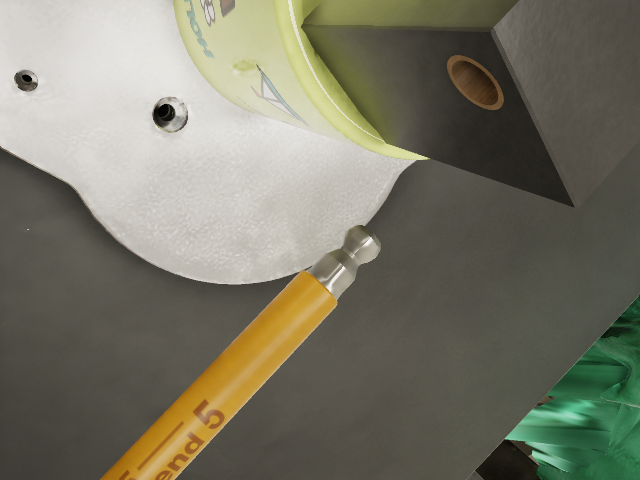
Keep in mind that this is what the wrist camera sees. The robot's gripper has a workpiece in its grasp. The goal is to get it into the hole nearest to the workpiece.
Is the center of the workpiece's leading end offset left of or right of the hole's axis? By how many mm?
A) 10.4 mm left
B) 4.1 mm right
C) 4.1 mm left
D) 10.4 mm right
B
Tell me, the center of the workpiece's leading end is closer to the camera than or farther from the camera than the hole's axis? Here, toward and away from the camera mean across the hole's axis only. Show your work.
Leading end at [369, 234], hole at [474, 83]
Gap along the axis ≈ 25.5 mm
Pushed straight in, it lands at [475, 121]
Its miss has a component of 27.2 px farther from the camera
Scale that way ≈ 2.98 px/mm
Offset = 27.2 / 2.98 = 9.1 mm
Answer: Farther
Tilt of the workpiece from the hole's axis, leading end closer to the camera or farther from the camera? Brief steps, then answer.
If it were straight, the workpiece would be seen about 81° from end-on
It's seen about 76° from end-on
Its back end leans 81 - 76 = 5° closer to the camera, so its leading end points farther from the camera
Answer: Farther
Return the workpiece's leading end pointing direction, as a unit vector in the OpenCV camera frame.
[0.68, -0.71, 0.17]
